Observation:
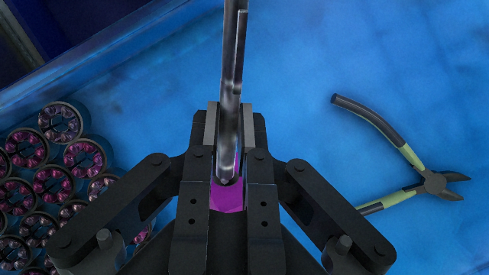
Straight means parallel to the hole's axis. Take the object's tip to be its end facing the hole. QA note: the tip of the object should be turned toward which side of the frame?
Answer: Right
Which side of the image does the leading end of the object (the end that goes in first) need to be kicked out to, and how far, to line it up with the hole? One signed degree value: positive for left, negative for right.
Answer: -3°
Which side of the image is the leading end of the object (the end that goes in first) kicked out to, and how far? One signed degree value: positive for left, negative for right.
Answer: 3°
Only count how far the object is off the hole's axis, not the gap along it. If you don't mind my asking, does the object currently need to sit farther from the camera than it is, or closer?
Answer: farther
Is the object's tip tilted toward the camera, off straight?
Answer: No.
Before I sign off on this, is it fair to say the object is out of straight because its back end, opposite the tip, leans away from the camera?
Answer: No
